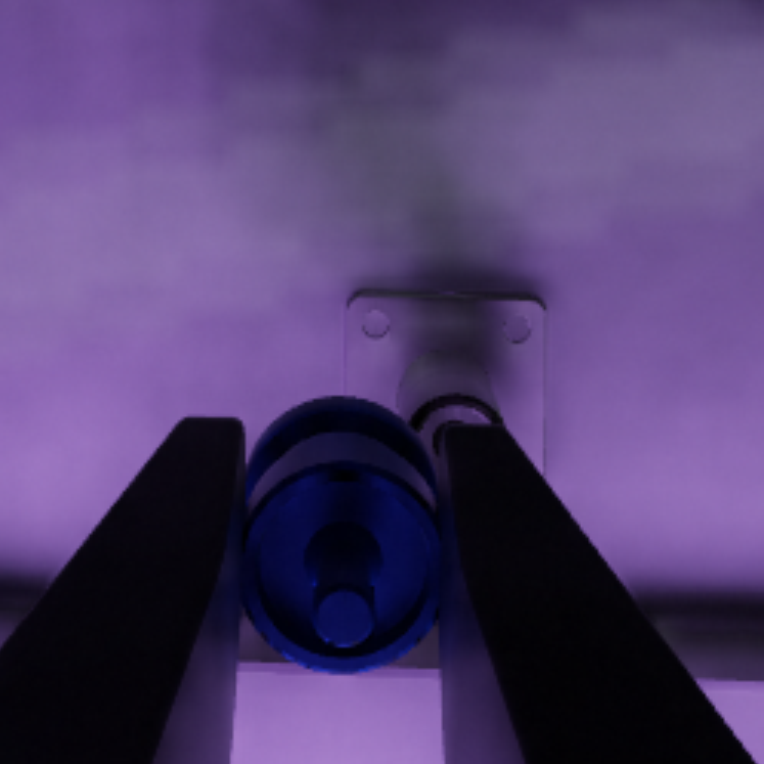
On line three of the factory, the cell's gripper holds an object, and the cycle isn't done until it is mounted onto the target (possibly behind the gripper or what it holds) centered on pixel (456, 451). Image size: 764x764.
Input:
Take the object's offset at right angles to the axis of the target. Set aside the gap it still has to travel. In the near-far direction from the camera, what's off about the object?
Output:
It's too far from the camera.
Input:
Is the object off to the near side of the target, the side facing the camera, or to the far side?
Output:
far
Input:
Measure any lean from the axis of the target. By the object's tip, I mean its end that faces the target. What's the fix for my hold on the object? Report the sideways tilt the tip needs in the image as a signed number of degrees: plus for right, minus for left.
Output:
2°
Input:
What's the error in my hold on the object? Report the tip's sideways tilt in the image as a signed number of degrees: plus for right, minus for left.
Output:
-2°
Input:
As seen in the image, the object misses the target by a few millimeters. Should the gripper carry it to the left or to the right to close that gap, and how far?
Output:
To the right, 9 mm
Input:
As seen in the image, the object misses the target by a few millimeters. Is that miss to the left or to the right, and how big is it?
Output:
To the left, 9 mm
